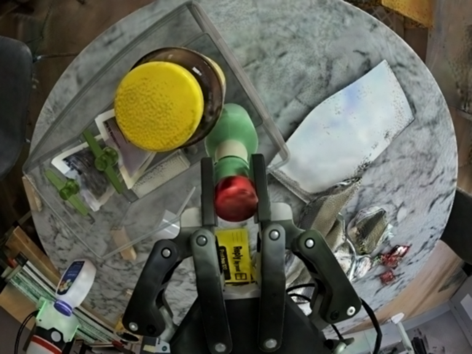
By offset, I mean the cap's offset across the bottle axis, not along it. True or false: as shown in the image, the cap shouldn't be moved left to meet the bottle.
False
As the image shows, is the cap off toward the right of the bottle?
Yes
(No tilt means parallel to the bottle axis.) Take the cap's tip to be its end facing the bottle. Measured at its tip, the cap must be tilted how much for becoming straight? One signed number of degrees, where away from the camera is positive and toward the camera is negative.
+10°
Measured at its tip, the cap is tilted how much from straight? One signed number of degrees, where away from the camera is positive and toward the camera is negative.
-10°
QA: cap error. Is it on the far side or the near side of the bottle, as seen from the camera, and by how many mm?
Near side, 1.7 mm
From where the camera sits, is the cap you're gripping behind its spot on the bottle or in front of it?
In front
